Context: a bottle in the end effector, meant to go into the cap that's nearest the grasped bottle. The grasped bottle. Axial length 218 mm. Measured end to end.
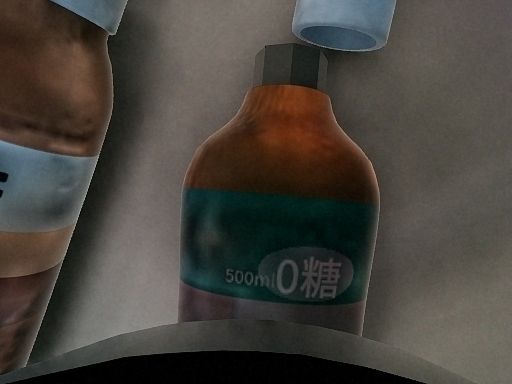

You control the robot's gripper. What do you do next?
Swing the bottle's rear end 6 degrees to the left and 10 degrees away from the viewer, pivoting on its leading end. Shift the bottle 13.4 mm to the right and 8.3 mm toward the viewer. Then slide it straight in.

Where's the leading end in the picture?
[291, 58]

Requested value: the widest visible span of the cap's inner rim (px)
77 px

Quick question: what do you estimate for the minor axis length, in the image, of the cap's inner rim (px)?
21 px

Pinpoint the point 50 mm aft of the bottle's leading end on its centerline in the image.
[278, 205]

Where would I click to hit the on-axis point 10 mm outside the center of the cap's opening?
[330, 71]

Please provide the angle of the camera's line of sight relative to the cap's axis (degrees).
75 degrees

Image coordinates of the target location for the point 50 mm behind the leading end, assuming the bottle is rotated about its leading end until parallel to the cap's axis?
[263, 201]

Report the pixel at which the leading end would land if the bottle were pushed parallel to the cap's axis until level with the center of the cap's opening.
[295, 38]

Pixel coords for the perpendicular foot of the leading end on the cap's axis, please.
[333, 59]

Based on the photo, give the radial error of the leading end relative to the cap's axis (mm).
15.8 mm
